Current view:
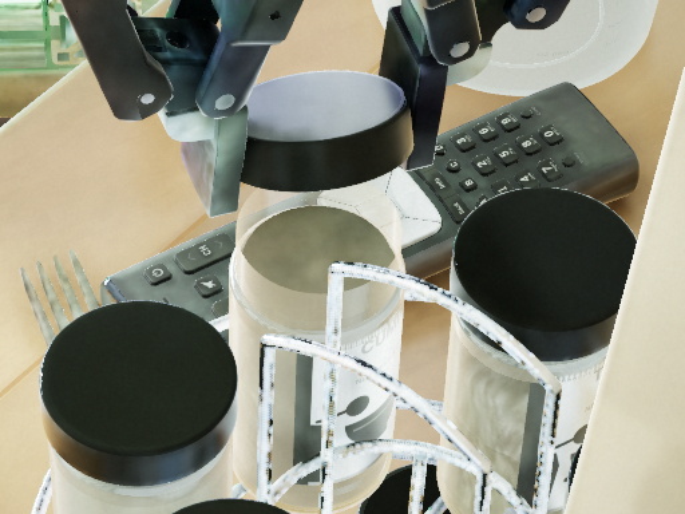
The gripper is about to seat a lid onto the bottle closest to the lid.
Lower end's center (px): (318, 153)
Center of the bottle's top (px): (317, 262)
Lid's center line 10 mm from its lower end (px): (314, 114)
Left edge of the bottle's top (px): (240, 259)
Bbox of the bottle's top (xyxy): [241, 205, 394, 321]
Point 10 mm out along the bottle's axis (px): (318, 234)
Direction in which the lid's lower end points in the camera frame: [0.09, 0.90, 0.43]
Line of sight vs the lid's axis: 67°

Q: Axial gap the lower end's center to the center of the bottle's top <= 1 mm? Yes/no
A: No
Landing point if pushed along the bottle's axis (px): (316, 223)
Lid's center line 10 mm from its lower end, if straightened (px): (320, 124)

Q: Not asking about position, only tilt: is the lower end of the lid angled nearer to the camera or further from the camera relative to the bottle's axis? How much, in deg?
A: 23° nearer

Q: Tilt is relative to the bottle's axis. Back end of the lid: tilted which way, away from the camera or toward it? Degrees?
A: Away from the camera, 23°

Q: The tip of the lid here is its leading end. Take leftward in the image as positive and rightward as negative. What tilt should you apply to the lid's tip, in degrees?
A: 8°

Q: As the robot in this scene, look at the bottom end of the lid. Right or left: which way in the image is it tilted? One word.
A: right

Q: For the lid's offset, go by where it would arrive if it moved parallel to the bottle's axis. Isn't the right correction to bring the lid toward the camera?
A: Yes
